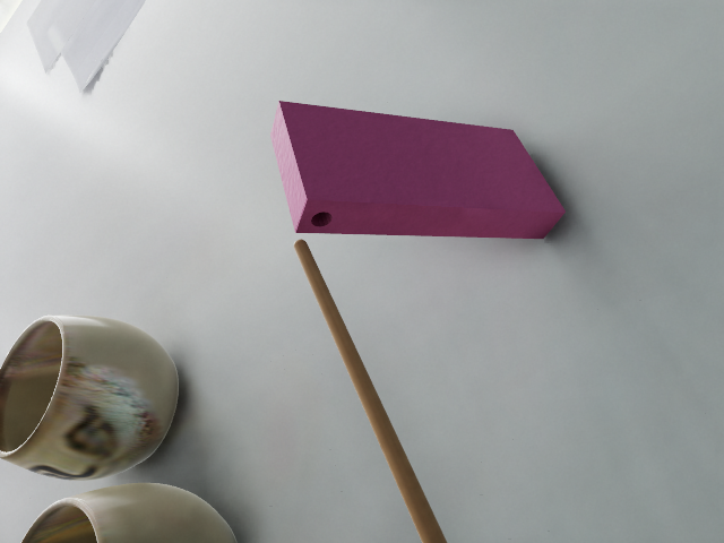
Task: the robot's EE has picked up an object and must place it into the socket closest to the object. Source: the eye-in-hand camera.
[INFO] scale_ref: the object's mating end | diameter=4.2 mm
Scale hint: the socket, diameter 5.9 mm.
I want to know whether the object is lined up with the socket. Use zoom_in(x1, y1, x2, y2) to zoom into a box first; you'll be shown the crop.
zoom_in(220, 190, 360, 330)
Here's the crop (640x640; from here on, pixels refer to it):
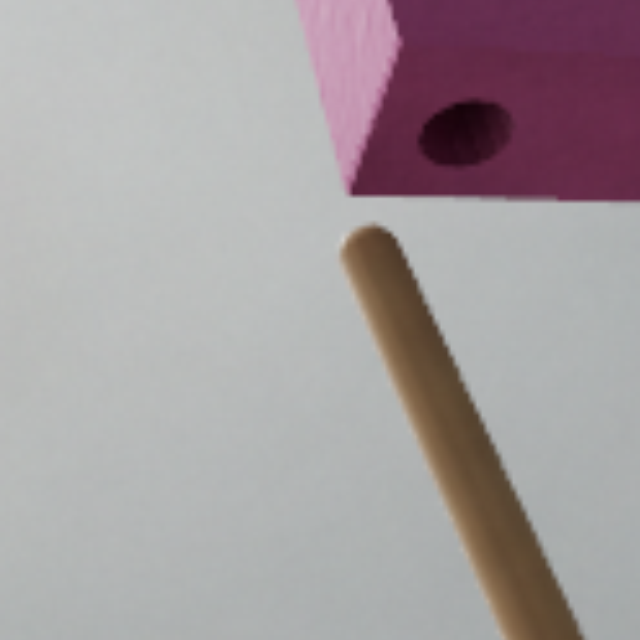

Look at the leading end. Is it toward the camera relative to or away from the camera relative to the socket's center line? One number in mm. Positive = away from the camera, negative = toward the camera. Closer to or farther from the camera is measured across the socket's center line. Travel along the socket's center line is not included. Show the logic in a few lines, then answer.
Leading end at [358, 230], socket at [466, 134]
Gap along the axis ≈ 4.6 mm
Pushed straight in, it lands at [343, 173]
Its miss has a component of 5.7 px away from the camera
Scale that way ≈ 10.78 px/mm
Offset = 5.7 / 10.78 = 0.5 mm
Answer: 0.5

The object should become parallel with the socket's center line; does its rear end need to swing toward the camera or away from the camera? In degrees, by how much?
Toward, 15°

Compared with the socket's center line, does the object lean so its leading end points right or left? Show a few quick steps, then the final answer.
Leading end at [358, 230]
20 mm back along its center line: [489, 520]
If it were straight, that would be at [428, 501]
The difference has a component of 53.0 px right
At about 17.81 px/mm, that's 53.0 / 17.81 = 3.0 mm
Its rear end leans asin(3.0 / 20) = 9° that way, so its leading end points left
Answer: Left

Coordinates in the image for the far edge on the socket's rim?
[474, 165]

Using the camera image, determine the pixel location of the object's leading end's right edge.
[387, 217]

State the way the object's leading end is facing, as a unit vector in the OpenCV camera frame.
[-0.41, -0.85, 0.32]
